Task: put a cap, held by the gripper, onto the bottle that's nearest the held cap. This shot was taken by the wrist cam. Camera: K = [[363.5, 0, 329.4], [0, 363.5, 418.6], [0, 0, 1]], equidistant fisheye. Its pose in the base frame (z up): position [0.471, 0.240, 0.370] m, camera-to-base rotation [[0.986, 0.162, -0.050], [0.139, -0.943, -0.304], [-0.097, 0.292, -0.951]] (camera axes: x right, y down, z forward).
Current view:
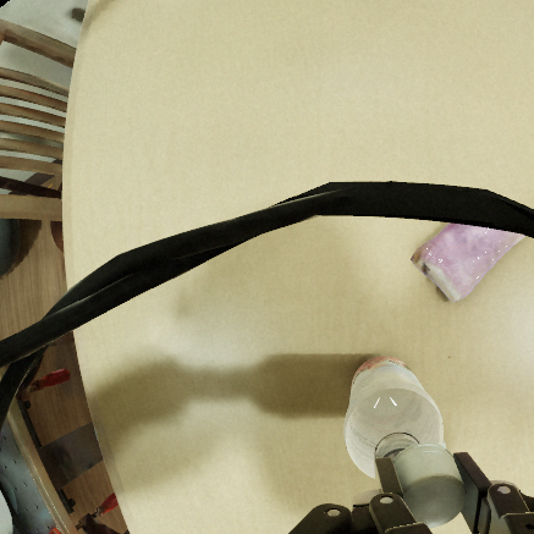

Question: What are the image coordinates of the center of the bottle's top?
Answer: [401, 471]
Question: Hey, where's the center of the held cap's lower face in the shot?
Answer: [421, 471]
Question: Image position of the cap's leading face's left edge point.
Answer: [388, 480]
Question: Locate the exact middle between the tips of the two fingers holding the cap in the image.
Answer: [421, 473]
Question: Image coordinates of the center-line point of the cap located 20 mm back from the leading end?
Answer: [430, 499]
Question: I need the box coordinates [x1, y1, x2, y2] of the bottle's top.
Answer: [376, 448, 426, 493]
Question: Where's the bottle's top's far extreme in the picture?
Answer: [407, 492]
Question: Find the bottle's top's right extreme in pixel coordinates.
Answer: [426, 464]
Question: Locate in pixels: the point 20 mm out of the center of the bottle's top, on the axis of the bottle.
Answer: [405, 490]
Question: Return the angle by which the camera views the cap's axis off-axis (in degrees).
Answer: 39 deg
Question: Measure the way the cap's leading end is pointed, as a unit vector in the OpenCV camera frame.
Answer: [0.01, -0.48, 0.88]
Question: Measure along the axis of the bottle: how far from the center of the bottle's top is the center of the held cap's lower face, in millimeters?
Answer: 9.8 mm
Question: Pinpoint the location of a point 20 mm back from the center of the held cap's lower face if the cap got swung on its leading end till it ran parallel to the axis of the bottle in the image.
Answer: [428, 491]
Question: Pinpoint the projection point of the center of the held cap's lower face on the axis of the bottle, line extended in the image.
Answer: [403, 480]
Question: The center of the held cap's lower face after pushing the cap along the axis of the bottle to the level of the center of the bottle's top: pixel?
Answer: [419, 462]
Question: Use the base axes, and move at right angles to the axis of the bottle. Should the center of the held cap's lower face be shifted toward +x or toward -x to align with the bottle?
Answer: -x
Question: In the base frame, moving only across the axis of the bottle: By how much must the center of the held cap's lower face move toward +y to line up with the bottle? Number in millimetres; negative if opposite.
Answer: -6.1
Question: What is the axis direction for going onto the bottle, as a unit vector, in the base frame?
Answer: [0.00, 0.00, -1.00]
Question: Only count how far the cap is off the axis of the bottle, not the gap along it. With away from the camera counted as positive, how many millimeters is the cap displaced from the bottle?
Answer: -2.2 mm
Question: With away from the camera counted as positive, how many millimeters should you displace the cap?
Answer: 2.2 mm
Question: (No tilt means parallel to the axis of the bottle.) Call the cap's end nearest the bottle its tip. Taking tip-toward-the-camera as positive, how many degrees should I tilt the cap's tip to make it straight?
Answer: -13 degrees
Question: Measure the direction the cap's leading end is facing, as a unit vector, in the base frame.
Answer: [-0.11, 0.19, -0.98]
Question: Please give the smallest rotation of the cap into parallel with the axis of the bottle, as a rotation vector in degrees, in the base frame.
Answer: [-11, -6, 0]
